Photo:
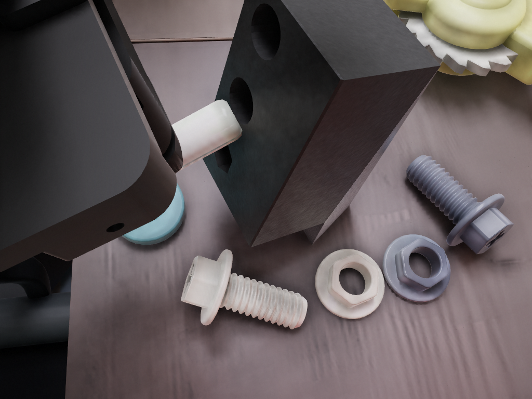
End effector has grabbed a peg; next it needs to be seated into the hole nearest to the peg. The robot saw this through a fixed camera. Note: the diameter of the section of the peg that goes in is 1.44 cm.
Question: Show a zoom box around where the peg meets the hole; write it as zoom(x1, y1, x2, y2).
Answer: zoom(170, 70, 290, 190)
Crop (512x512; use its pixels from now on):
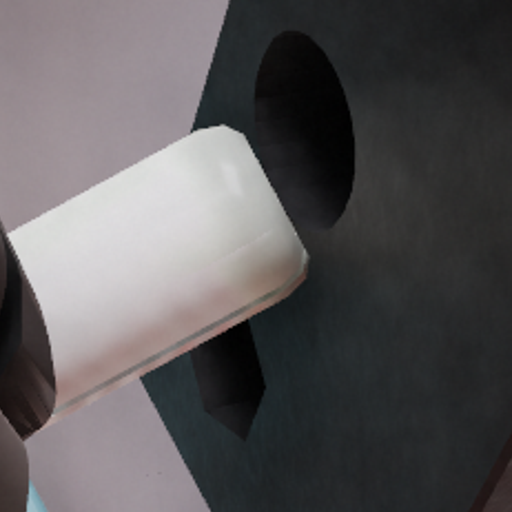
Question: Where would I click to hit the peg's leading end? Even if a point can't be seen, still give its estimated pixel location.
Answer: x=276, y=196
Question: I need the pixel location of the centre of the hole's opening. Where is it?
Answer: x=302, y=132
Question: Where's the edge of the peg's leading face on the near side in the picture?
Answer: x=284, y=211
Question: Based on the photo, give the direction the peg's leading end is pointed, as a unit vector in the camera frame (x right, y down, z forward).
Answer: [0.88, -0.47, -0.03]
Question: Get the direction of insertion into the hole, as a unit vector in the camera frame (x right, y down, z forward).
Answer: [0.84, -0.24, 0.49]
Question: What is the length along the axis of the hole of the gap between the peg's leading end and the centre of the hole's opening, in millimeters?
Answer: 3.1
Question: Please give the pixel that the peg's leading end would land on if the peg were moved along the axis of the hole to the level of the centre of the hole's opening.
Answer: x=310, y=190
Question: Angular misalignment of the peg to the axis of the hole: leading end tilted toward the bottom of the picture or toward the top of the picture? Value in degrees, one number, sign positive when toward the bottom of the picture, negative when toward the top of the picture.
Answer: -19
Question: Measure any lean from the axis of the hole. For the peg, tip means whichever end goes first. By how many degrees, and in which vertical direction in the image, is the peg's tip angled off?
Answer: 19° up
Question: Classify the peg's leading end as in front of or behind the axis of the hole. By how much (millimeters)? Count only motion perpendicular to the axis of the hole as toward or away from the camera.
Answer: 0.3 mm behind
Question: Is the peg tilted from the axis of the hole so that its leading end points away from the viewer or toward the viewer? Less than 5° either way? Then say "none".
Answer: Toward
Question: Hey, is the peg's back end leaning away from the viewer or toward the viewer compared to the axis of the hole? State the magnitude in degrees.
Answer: 28° away
